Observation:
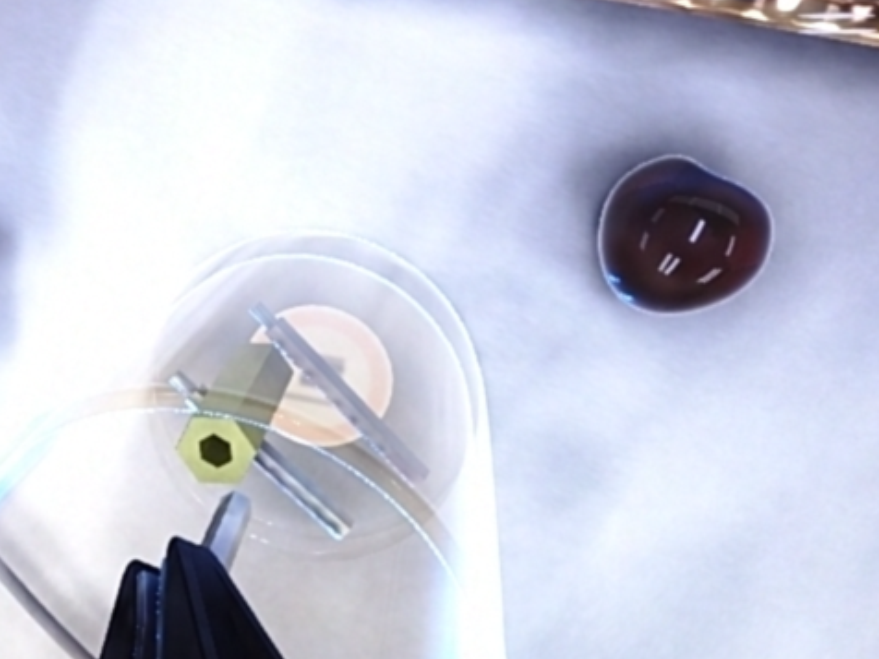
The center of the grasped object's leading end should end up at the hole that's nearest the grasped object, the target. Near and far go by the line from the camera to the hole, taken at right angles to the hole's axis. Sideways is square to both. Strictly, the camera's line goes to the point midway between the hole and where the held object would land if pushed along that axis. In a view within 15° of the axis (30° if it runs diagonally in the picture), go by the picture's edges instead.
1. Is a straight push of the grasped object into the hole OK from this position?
Not yet. Move the grasped object 7.3 mm left and 0.5 mm closer to the camera. Then guide it straight in.
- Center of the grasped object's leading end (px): (236, 505)
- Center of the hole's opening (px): (215, 451)
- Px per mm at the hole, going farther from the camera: 4.9
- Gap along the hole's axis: 10.8 mm
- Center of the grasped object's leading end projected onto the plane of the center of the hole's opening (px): (251, 472)
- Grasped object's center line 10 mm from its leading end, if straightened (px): (221, 539)
